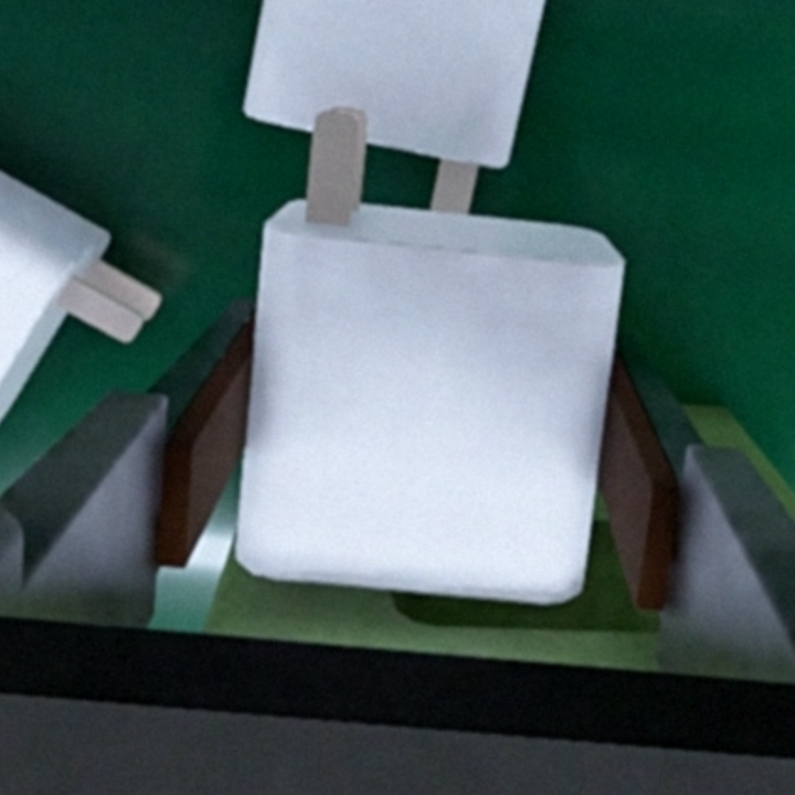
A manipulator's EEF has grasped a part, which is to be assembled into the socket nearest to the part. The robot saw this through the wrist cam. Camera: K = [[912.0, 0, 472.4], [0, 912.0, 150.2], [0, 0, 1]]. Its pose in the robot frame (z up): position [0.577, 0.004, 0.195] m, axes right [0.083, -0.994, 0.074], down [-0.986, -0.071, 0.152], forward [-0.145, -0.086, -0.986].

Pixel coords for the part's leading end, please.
[412, 542]
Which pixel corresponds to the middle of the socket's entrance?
[557, 568]
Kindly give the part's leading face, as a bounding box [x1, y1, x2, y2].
[238, 489, 581, 607]
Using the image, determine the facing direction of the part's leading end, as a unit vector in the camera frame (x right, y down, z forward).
[-0.11, 0.99, 0.09]
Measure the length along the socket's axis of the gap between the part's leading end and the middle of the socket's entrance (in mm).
3.0 mm
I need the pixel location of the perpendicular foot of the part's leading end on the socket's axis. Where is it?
[559, 551]
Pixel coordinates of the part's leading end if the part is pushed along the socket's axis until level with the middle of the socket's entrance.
[410, 560]
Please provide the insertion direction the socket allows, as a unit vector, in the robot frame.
[-1.00, 0.00, 0.00]
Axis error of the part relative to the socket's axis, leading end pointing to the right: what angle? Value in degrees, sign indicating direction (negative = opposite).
-1
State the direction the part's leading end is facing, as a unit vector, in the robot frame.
[-1.00, 0.03, 0.05]
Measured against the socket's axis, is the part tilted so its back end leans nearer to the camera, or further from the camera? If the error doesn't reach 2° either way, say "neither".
further
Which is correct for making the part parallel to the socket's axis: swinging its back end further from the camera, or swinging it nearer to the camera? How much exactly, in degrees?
nearer, 3°
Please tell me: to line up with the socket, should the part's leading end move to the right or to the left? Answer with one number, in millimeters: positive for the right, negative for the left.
22.7
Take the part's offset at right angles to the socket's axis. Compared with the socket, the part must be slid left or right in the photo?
Right
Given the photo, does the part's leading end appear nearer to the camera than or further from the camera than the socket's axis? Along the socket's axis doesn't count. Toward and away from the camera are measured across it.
nearer
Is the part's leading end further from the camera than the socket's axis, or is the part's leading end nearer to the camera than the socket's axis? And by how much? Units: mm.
nearer, 2.3 mm
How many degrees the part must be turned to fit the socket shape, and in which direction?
3° counterclockwise
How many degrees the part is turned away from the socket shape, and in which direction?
3° clockwise
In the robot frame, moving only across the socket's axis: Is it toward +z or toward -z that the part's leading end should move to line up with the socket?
+z
